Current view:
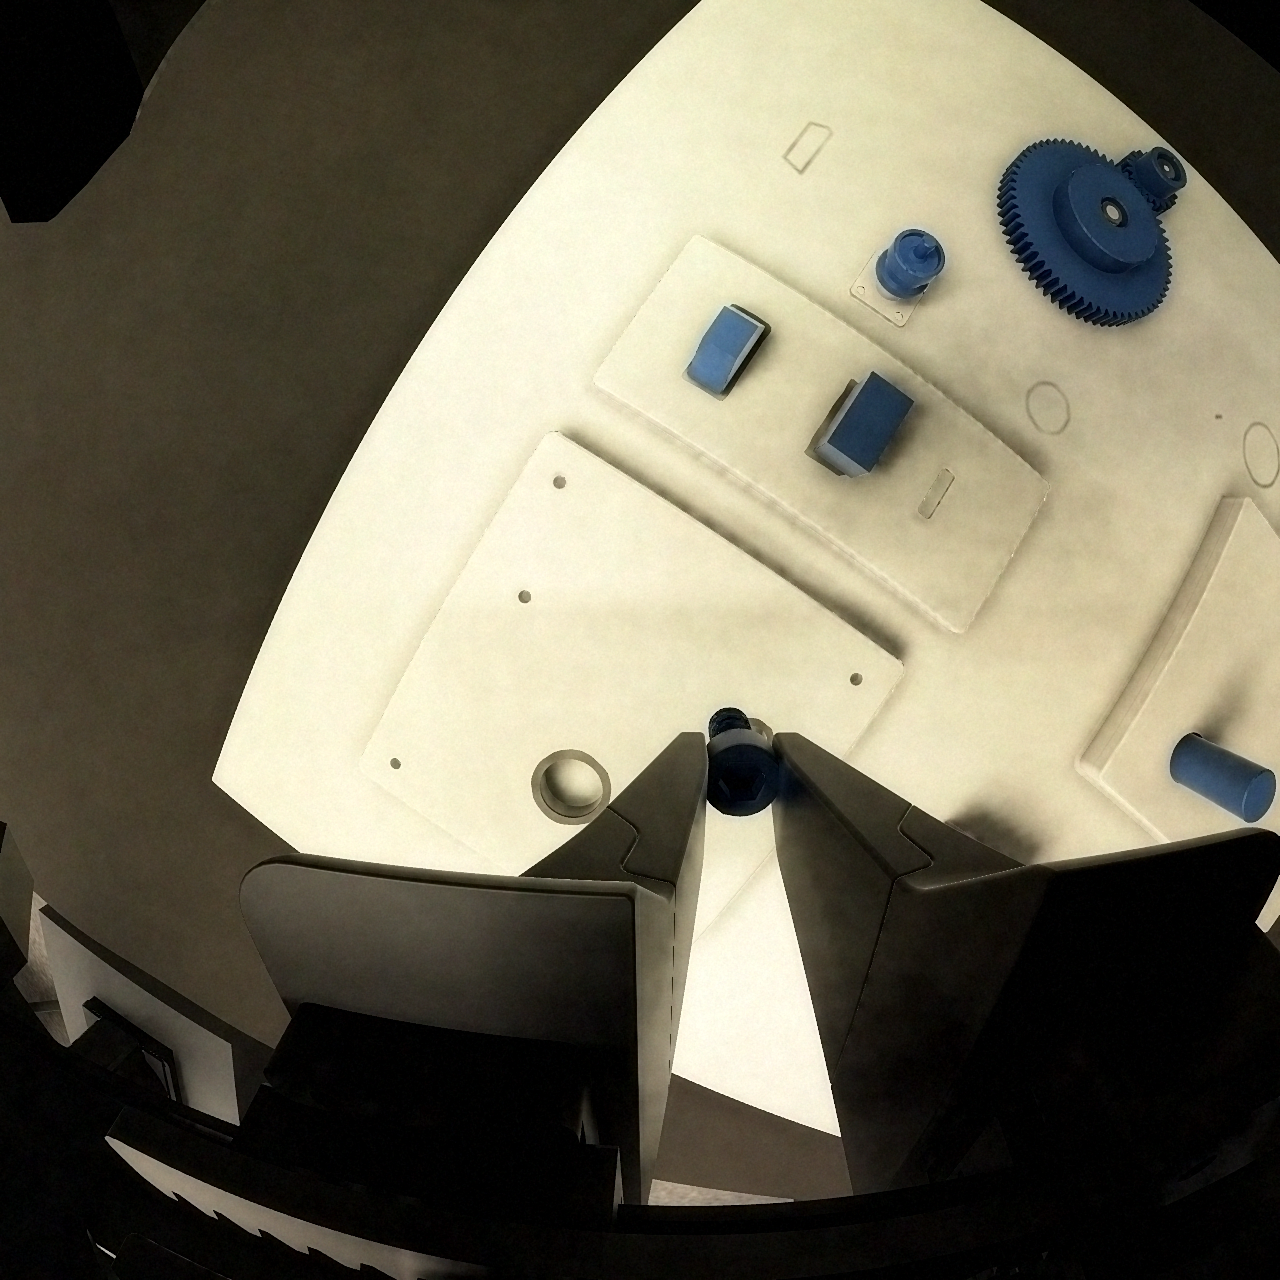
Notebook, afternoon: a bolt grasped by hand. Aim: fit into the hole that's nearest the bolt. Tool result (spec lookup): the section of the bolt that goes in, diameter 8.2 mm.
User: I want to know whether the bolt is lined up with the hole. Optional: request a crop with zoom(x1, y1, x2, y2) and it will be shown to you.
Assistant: zoom(660, 530, 890, 760)
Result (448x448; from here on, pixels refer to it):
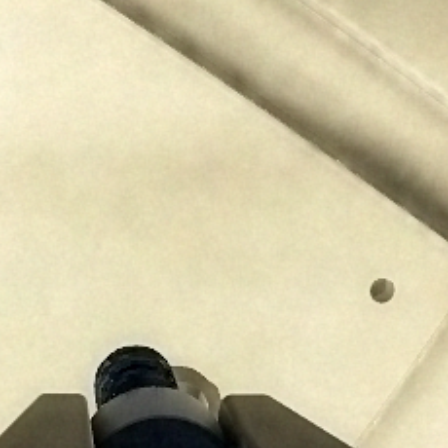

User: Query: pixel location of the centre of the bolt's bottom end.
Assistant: (133, 381)

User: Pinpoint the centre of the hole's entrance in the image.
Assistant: (175, 413)

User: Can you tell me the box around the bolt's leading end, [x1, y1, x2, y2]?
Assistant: [93, 343, 173, 419]

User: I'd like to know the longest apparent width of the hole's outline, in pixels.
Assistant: 66

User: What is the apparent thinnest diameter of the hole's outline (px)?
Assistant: 62

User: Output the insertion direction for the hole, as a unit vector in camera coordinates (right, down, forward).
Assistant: [0.06, -0.16, 0.99]

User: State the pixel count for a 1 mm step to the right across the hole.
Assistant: 7.5

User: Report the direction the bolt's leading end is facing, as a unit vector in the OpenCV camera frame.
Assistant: [0.05, -0.19, 0.98]

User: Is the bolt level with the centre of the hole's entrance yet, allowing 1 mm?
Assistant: No

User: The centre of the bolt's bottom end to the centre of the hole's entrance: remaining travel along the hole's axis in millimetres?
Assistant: 36.7 mm

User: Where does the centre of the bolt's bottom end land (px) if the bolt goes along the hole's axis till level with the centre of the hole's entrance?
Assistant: (113, 301)

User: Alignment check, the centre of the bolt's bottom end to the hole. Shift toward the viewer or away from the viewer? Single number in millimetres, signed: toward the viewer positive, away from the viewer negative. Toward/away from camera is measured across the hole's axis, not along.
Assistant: -17.1

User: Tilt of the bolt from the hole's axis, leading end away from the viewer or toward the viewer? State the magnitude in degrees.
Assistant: 2° toward

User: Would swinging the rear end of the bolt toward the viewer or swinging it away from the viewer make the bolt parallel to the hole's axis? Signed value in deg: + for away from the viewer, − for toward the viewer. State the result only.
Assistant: -2
